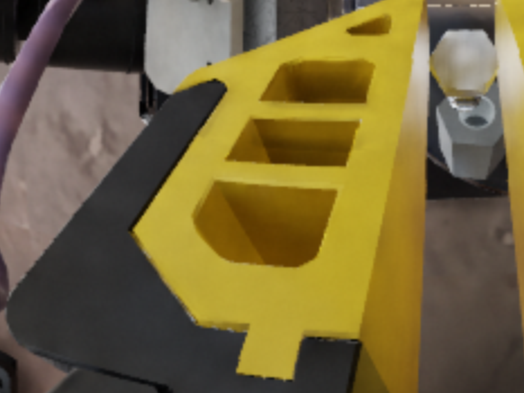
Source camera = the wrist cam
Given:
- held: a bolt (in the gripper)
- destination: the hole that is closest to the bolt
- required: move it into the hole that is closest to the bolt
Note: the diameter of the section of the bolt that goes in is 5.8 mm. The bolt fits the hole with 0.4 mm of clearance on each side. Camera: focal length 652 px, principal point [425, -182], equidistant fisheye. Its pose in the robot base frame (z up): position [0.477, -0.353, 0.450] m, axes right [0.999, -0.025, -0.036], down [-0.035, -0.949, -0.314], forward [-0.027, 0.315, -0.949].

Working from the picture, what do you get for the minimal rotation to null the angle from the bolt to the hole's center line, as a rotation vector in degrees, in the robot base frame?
[-3, 0, 0]
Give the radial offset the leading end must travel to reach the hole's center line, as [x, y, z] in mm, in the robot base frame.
[2.9, 2.0, -0.9]
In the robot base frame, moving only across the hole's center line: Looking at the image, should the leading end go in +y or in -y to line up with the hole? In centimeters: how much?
+y, 0.2 cm
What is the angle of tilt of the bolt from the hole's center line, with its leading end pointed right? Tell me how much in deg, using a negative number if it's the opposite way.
0.0
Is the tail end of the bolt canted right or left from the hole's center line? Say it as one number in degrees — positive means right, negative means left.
0.0
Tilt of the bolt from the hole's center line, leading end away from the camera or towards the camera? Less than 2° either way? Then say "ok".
Away
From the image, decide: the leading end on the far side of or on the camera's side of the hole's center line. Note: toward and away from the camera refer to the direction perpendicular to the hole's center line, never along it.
Camera's side
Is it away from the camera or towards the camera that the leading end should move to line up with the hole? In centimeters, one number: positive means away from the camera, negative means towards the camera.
0.2
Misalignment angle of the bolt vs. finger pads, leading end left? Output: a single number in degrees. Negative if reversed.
-0.1
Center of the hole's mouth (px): [476, 112]
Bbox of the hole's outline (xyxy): [460, 97, 492, 127]
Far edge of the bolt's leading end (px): [465, 82]
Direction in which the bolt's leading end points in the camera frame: [0.05, 0.63, 0.78]
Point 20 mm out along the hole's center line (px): [479, 82]
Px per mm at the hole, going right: 4.8
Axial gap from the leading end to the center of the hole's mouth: 1.7 cm
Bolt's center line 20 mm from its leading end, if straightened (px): [465, 60]
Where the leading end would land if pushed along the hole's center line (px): [463, 122]
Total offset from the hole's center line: 0.4 cm
